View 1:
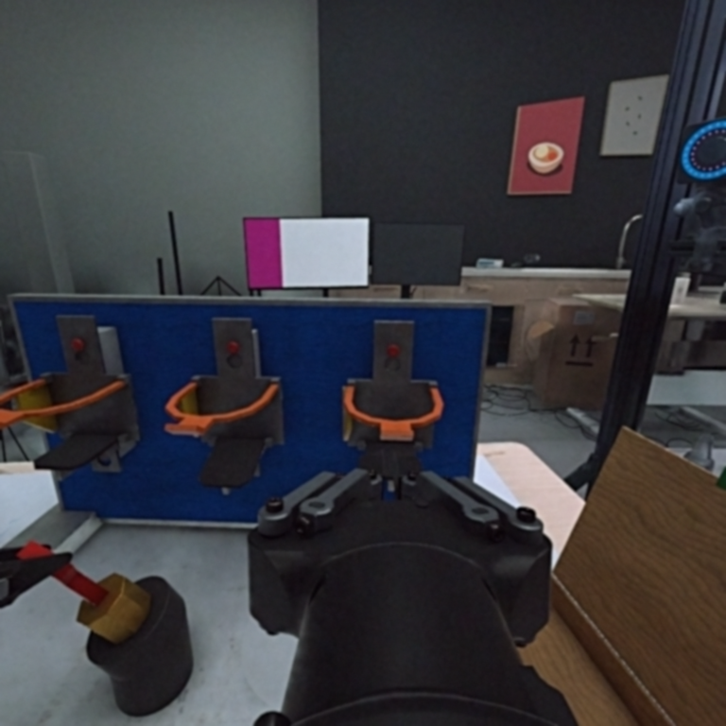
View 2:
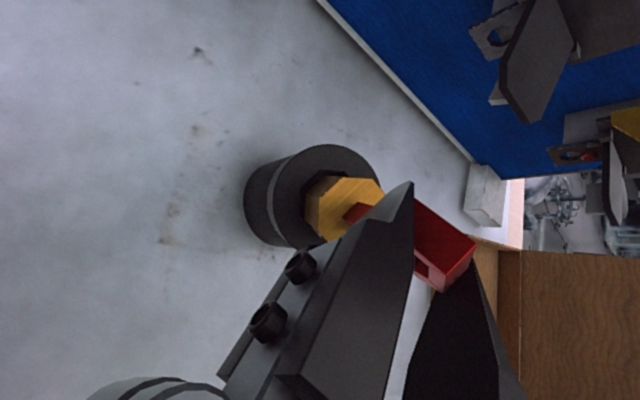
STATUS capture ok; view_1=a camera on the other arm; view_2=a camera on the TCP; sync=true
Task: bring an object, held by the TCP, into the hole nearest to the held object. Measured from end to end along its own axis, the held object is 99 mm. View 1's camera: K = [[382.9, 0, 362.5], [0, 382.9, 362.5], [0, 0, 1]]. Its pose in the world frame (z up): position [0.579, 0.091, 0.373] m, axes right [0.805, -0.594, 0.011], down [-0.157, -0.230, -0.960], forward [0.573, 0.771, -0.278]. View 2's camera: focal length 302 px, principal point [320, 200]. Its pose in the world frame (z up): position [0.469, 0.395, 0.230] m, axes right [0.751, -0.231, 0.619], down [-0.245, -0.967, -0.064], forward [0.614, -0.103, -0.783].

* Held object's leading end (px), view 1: [129, 616]
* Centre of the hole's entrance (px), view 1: [128, 615]
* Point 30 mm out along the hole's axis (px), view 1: [104, 594]
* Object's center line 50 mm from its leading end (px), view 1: [81, 585]
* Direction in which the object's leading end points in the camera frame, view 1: [0.33, 0.78, 0.53]
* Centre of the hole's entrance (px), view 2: [330, 202]
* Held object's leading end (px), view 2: [335, 207]
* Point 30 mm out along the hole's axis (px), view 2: [352, 204]
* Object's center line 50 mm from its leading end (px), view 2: [372, 222]
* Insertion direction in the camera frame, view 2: [-0.29, -0.03, 0.96]
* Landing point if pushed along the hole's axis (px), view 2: [334, 207]
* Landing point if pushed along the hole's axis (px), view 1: [131, 617]
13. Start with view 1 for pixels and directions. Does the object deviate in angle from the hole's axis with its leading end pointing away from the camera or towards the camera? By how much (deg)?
0°
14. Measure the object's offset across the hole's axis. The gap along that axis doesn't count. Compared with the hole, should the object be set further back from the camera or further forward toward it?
Further back
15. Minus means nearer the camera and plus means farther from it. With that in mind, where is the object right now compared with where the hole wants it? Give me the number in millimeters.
-4 mm
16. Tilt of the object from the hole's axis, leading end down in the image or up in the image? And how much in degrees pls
Up, 5°
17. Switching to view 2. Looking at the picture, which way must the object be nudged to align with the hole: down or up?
Up
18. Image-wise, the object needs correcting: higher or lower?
Higher
